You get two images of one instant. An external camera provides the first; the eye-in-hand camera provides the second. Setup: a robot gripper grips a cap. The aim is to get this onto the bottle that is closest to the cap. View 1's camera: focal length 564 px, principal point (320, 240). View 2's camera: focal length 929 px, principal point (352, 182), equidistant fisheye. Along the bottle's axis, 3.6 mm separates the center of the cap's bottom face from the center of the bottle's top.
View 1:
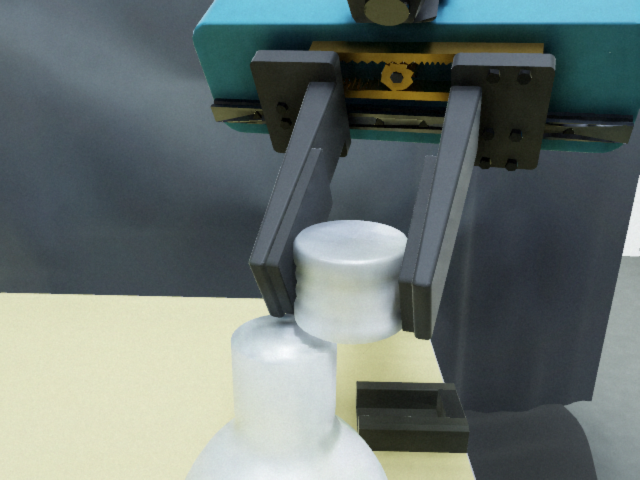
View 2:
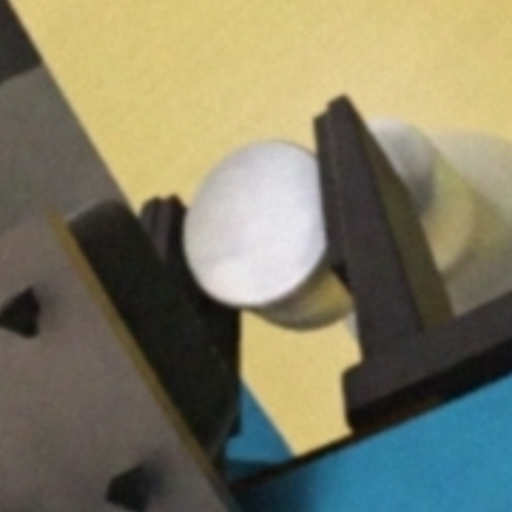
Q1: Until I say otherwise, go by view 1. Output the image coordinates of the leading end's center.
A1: (350, 318)
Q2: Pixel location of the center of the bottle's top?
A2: (284, 337)
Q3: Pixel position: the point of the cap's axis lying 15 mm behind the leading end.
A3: (351, 265)
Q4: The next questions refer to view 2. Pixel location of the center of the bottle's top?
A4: (373, 184)
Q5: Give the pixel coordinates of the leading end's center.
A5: (311, 255)
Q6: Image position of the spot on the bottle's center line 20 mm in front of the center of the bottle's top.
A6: (332, 148)
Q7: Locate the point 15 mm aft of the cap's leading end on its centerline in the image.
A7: (275, 232)
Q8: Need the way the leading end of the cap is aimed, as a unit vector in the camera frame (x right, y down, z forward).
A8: [0.37, 0.33, 0.87]
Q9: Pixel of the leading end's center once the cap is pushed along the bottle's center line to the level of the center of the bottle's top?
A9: (319, 260)
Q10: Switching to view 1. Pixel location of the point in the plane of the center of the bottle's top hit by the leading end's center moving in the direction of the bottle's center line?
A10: (349, 330)
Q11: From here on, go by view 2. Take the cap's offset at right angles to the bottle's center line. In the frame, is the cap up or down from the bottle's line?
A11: It's down from the line in the frame.
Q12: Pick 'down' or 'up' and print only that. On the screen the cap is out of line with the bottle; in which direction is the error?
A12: down
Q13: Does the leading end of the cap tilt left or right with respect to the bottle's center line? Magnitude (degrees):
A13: 1° right
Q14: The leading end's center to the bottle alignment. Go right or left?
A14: right
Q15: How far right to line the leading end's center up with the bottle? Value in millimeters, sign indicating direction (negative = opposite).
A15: 10.8
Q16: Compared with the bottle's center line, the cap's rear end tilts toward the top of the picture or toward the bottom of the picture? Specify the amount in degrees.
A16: 1° up
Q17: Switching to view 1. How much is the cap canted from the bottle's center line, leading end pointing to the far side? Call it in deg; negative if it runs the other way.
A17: 2
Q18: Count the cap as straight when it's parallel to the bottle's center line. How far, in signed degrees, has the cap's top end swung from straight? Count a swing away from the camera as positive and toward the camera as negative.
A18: -2°
